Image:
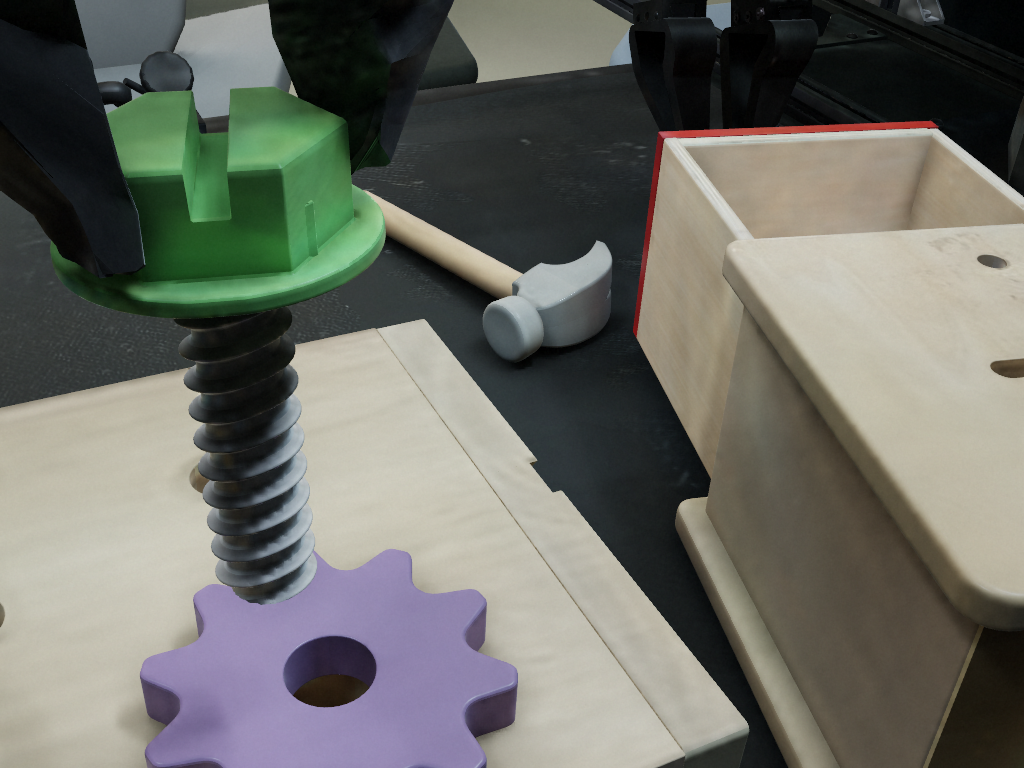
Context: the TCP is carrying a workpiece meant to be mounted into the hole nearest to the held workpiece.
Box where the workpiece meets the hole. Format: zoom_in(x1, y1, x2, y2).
zoom_in(60, 168, 660, 768)
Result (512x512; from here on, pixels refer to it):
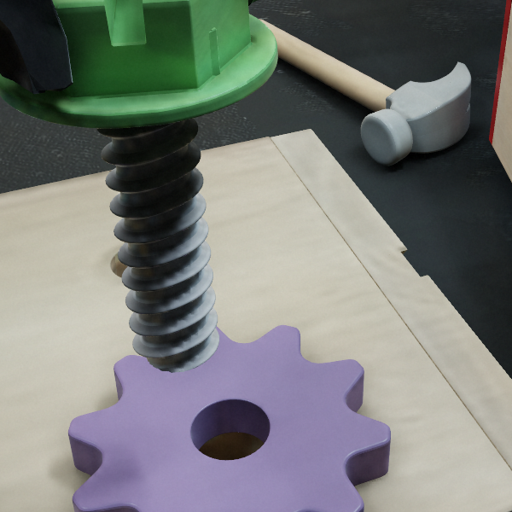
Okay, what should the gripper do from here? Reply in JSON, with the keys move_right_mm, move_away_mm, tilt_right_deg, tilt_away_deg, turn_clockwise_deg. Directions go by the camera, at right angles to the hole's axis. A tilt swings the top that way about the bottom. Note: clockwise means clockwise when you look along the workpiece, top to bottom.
{"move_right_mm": 6.4, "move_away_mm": 4.7, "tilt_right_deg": 1, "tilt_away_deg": -3, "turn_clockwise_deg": 0}
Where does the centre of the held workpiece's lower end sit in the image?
(182, 347)
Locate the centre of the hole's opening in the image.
(230, 428)
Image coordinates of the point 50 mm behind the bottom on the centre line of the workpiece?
(142, 37)
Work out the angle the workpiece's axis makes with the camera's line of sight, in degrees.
49°
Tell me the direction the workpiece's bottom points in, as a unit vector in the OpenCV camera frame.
[-0.01, 0.85, 0.53]
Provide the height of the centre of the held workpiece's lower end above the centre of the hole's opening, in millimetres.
24.3 mm
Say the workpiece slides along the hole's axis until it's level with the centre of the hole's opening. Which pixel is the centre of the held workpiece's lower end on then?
(193, 455)
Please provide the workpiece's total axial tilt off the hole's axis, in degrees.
3°
